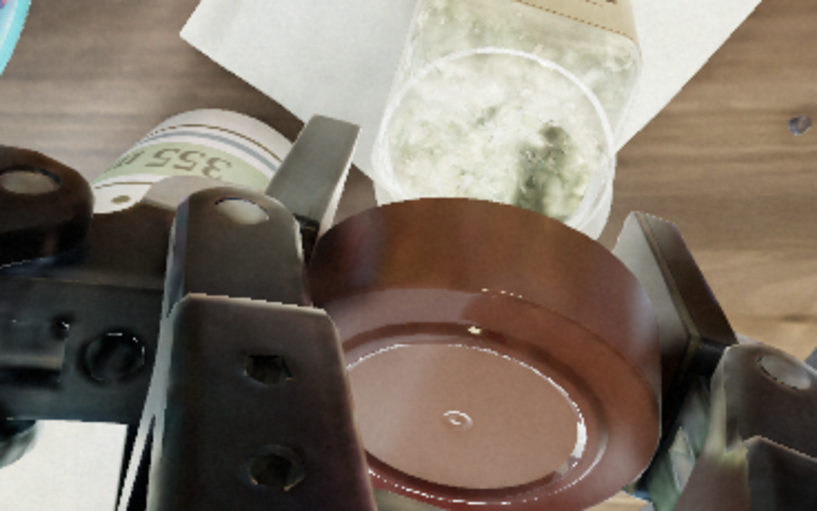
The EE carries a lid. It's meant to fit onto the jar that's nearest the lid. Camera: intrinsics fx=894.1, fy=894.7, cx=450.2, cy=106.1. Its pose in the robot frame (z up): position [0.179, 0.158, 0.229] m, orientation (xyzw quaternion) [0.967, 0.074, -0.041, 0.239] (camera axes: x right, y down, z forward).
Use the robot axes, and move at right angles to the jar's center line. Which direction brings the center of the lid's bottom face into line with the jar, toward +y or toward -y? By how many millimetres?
-y, 2.6 mm
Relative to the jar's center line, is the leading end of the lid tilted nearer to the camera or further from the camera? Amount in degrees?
Nearer, 10 degrees
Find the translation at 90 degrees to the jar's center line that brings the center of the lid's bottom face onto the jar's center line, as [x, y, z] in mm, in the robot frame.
[0.2, -2.6, 0.0]
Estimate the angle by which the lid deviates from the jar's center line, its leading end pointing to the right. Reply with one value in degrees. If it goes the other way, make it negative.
+1
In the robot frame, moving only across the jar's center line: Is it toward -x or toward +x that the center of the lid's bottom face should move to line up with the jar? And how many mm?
+x, 0.2 mm
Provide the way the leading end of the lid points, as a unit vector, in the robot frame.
[0.01, 0.17, -0.98]
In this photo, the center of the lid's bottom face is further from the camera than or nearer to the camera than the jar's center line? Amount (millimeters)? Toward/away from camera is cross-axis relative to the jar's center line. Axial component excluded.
Nearer, 2.6 mm
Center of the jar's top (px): (491, 190)
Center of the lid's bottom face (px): (470, 331)
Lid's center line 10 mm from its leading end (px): (459, 402)
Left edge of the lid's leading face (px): (290, 301)
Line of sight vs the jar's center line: 33 degrees
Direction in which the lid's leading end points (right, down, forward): [0.14, -0.60, 0.79]
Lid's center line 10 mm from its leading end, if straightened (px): (462, 392)
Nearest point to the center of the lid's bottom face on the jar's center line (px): (469, 348)
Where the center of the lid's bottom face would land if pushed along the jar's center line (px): (492, 176)
